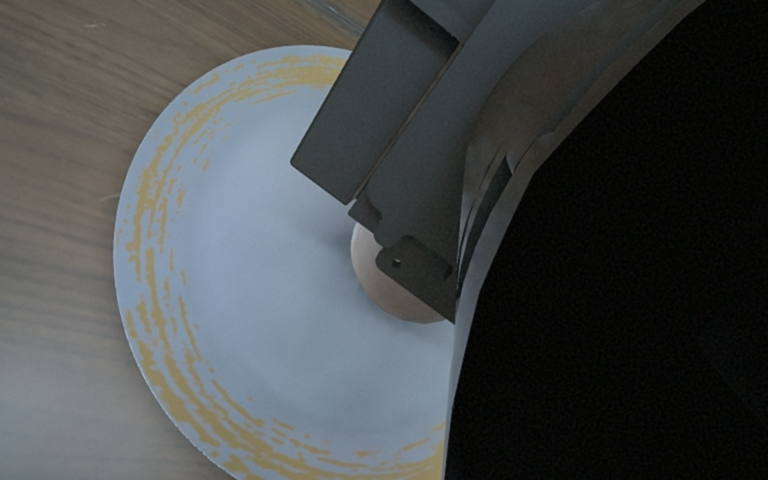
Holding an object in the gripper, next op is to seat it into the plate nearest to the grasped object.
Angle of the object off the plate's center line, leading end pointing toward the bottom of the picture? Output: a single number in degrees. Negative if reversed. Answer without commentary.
+11
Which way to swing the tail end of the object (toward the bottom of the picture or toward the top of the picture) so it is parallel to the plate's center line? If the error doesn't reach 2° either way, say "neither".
Down
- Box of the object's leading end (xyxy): [349, 201, 468, 323]
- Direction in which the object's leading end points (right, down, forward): [-0.39, 0.42, 0.82]
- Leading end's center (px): (412, 258)
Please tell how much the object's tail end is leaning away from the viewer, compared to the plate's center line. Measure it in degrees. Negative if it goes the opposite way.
-3
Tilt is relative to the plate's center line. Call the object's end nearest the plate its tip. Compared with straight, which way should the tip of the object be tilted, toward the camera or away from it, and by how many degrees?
Toward the camera, 3°
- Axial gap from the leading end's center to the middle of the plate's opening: 19.0 mm
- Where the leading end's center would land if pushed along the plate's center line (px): (393, 265)
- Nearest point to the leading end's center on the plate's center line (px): (406, 237)
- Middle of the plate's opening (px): (388, 246)
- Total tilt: 12°
